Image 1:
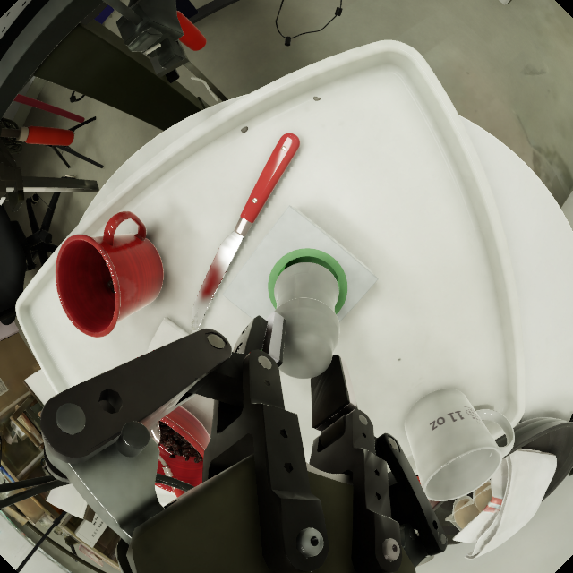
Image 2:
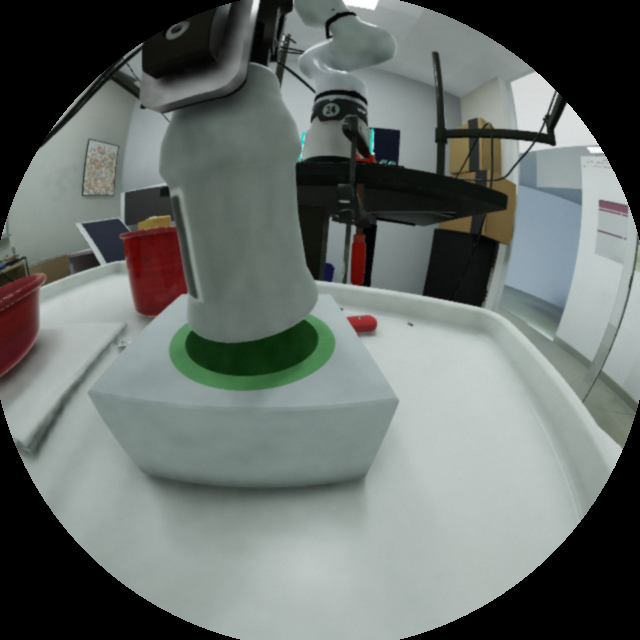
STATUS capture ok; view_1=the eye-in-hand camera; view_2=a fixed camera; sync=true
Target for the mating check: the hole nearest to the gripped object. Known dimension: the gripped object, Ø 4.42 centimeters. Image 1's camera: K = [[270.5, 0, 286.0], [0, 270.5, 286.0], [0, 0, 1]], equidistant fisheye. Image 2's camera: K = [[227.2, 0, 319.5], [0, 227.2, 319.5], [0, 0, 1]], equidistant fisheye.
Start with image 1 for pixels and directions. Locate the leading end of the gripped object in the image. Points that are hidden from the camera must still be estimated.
(306, 291)
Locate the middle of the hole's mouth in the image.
(307, 288)
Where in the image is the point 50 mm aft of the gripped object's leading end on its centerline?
(303, 335)
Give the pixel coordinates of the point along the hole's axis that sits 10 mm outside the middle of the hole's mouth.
(306, 291)
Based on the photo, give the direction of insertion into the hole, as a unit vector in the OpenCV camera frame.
[0.14, -0.24, 0.96]
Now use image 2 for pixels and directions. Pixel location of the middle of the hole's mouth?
(251, 334)
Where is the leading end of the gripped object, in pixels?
(251, 300)
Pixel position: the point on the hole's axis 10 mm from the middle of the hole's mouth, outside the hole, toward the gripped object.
(249, 307)
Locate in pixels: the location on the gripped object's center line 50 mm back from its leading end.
(229, 142)
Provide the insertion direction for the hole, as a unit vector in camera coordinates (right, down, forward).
[-0.08, 0.91, 0.40]
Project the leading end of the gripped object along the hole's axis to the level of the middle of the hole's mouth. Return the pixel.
(253, 333)
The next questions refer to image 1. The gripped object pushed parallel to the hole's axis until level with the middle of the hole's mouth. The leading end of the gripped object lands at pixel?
(307, 287)
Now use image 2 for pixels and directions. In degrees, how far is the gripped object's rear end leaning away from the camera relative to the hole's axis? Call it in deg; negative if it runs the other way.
-8.4
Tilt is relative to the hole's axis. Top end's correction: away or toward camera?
away
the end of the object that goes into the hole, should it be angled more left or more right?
left
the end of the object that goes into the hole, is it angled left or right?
right
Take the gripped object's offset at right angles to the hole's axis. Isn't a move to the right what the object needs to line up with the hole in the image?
No
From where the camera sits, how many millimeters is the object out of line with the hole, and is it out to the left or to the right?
1 mm, to the right
